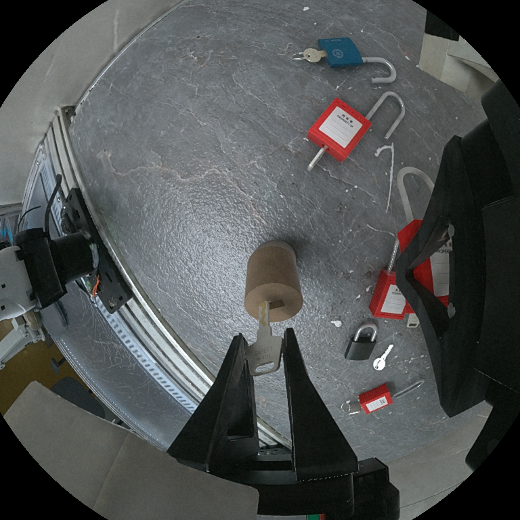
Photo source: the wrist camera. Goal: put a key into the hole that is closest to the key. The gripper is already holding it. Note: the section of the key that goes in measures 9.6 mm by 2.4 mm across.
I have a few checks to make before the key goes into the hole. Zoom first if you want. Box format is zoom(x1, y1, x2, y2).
zoom(220, 250, 330, 360)
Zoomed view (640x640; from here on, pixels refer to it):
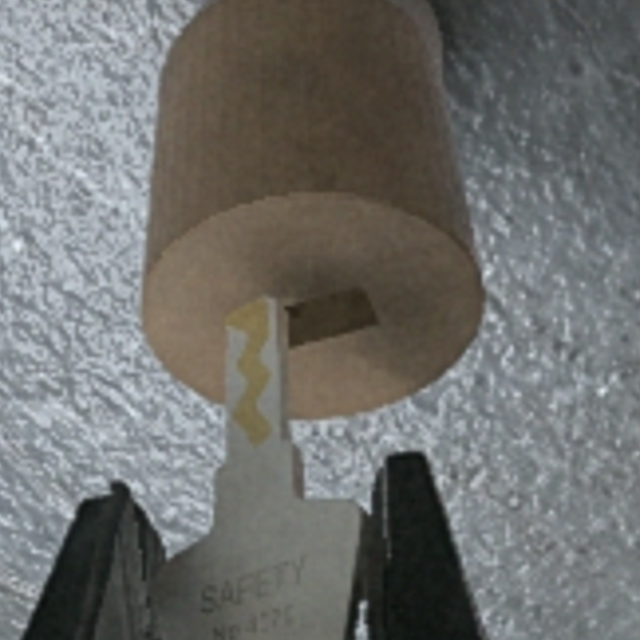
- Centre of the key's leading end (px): (255, 306)
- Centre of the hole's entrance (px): (313, 321)
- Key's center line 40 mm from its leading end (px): (257, 601)
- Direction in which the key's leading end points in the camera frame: [0.01, -0.56, 0.83]
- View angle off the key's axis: 46°
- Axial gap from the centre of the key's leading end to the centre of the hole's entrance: 5.6 mm
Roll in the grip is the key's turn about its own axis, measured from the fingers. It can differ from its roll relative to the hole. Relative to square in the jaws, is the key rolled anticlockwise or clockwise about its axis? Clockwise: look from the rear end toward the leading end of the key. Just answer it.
Anticlockwise
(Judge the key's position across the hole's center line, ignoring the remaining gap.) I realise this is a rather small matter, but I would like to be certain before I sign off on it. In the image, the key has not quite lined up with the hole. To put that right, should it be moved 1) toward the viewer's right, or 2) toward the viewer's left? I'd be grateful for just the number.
1
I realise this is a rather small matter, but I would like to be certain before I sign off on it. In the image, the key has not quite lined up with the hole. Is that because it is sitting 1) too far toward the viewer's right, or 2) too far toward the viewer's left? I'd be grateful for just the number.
2
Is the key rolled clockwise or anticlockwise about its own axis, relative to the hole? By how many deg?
Anticlockwise, 11°
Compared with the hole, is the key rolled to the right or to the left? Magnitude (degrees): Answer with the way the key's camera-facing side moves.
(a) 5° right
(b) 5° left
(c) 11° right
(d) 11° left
d
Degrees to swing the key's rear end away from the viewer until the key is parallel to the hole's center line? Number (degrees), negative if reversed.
+3
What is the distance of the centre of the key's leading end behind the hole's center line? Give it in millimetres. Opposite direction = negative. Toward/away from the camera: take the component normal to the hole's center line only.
-9.5
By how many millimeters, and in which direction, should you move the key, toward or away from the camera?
9.5 mm away from the camera
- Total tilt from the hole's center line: 3°
